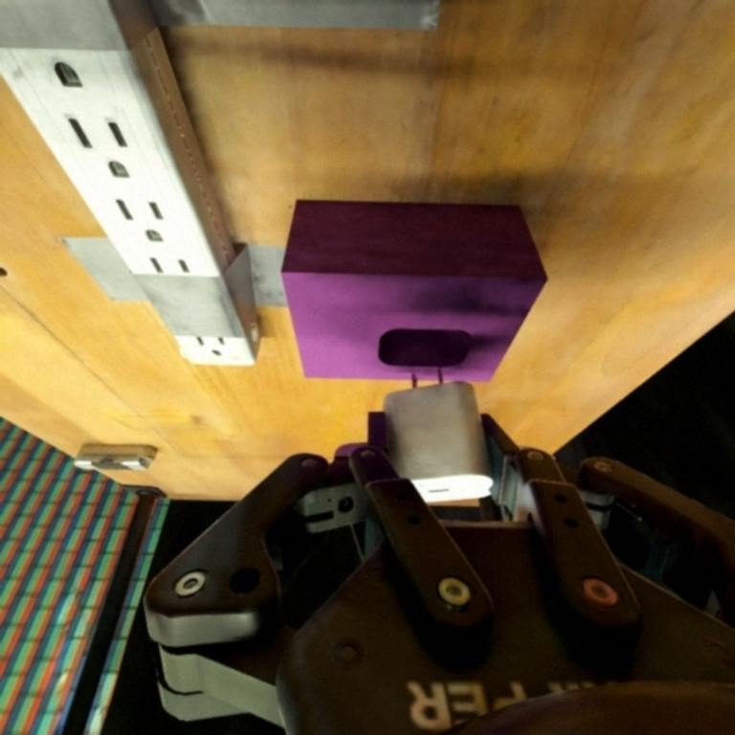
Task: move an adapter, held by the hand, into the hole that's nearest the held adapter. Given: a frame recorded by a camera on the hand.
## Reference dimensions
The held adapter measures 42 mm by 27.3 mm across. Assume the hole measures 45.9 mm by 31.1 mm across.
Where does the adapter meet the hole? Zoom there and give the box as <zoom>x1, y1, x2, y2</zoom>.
<zoom>260, 310, 560, 610</zoom>
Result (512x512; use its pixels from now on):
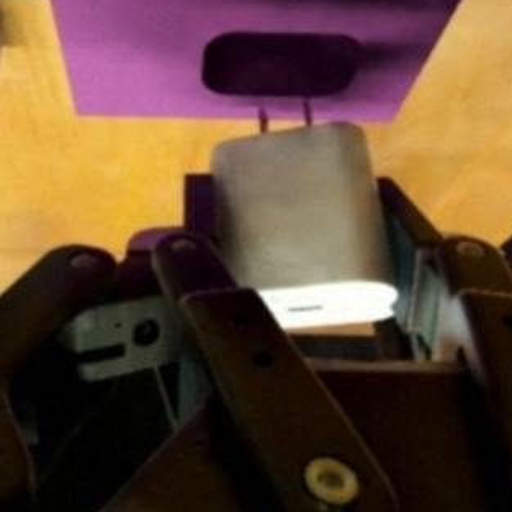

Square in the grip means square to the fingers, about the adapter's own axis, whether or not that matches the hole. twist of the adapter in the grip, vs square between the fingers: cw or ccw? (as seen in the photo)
ccw

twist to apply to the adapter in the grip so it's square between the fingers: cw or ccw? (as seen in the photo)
cw

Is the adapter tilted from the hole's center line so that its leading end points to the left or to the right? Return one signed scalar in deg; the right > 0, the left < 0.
0

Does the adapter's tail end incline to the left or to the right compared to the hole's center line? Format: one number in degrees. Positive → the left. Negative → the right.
0

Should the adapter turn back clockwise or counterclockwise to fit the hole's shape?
clockwise

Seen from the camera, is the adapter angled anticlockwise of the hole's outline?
Yes

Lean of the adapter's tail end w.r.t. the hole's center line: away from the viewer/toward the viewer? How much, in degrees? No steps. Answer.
Toward, 2°

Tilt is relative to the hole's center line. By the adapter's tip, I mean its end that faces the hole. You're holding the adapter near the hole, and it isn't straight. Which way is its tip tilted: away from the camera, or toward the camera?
away

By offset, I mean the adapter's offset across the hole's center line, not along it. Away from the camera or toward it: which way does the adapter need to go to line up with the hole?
toward

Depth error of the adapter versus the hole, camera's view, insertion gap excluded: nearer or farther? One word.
farther
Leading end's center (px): (284,107)
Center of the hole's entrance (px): (280,67)
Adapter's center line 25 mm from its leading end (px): (292,184)
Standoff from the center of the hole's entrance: 12.2 mm
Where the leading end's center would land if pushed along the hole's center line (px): (281,73)
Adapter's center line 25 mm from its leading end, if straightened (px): (292,186)
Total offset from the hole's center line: 3.2 mm
